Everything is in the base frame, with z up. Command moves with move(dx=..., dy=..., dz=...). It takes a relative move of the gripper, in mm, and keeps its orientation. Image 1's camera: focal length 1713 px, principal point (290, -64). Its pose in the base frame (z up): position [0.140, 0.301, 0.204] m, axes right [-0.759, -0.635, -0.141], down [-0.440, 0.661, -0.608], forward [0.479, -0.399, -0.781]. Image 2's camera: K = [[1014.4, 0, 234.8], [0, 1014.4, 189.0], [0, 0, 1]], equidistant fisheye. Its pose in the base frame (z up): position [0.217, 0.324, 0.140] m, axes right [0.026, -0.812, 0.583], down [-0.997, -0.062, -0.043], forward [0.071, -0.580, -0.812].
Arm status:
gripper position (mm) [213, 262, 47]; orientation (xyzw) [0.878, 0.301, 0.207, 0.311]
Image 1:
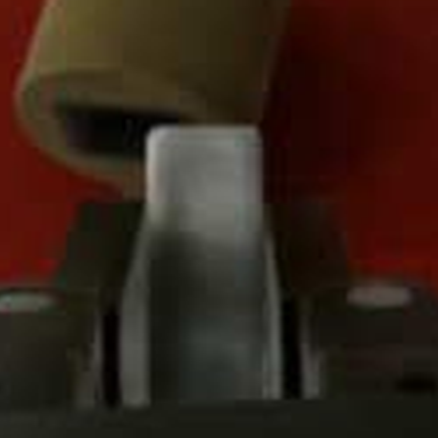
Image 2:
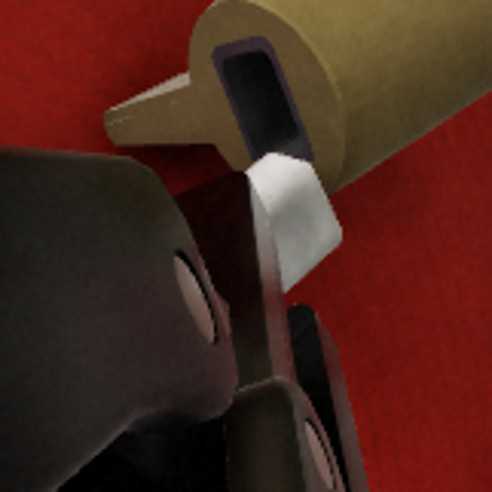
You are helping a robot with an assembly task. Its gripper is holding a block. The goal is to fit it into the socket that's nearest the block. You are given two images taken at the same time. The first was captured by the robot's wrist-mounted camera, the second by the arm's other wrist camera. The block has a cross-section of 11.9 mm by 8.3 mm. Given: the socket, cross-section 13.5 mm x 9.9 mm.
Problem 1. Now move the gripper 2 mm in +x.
move(dx=2, dy=0, dz=0)
